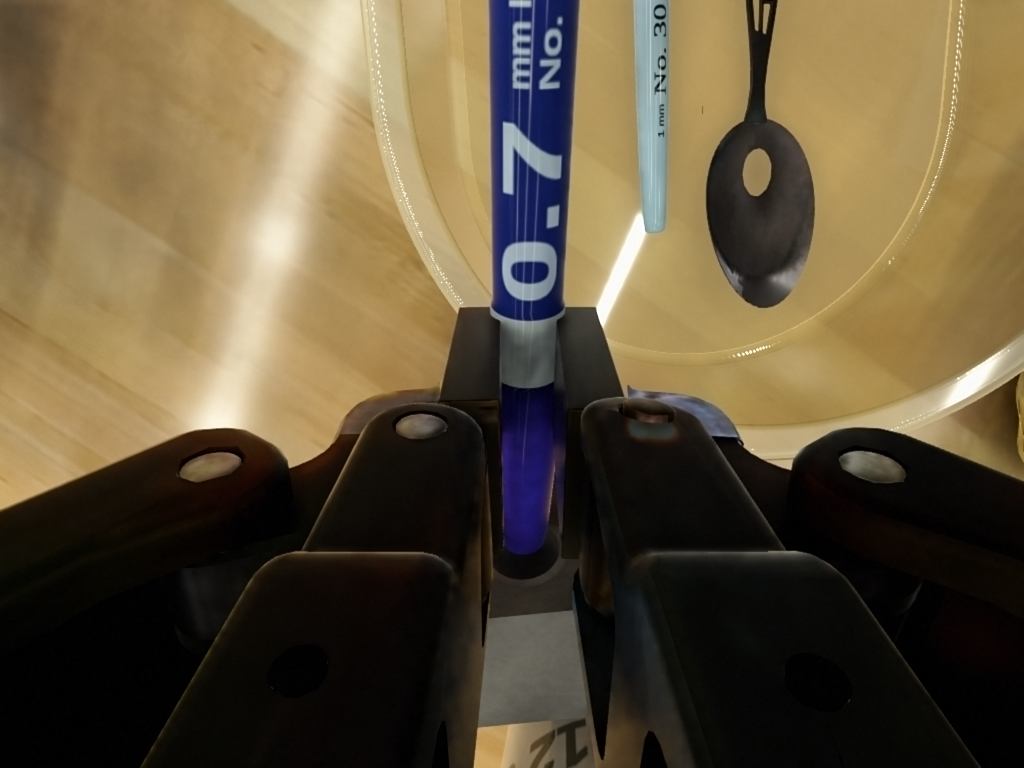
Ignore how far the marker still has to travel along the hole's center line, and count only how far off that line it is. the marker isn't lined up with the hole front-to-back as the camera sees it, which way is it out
back, away from the camera

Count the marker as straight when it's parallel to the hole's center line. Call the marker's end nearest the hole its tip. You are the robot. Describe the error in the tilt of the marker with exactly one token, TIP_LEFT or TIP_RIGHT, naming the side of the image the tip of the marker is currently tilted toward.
TIP_LEFT

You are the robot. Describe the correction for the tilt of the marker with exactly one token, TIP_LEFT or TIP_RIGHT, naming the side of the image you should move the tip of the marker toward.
TIP_RIGHT

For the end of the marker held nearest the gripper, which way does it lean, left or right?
right
